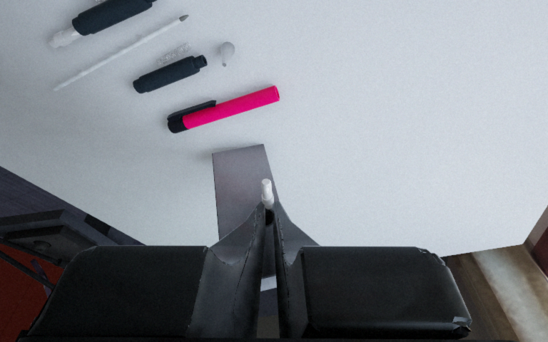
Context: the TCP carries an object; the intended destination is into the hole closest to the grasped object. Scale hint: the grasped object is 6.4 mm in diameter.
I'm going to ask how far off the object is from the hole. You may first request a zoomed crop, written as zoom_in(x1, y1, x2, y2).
zoom_in(230, 150, 330, 250)
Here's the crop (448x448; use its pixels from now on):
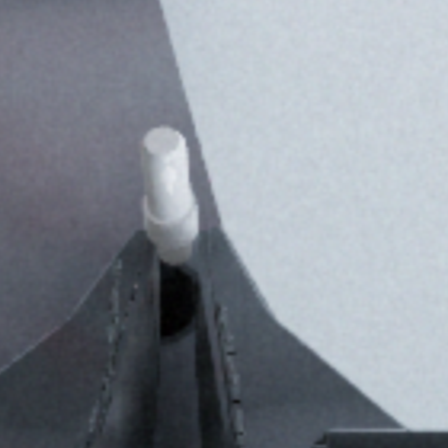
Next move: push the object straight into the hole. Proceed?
Not yet. Shift the object 3.2 mm left and 2.7 mm to the far side. Then slide it straight in.
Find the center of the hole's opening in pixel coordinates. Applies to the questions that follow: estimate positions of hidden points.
(157, 300)
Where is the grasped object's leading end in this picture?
(174, 249)
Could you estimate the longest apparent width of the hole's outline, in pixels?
85 px
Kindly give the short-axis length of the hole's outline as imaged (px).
73 px
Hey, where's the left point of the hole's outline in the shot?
(114, 306)
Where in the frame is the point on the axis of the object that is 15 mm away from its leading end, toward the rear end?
(166, 178)
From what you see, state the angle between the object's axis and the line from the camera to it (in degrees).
33 degrees
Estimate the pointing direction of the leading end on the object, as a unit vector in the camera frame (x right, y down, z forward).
[0.05, 0.65, 0.76]
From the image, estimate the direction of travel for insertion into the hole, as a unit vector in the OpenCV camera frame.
[0.05, 0.66, 0.75]
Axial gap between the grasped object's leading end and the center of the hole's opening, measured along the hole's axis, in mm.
15.7 mm
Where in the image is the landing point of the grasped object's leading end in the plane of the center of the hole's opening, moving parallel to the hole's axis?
(182, 314)
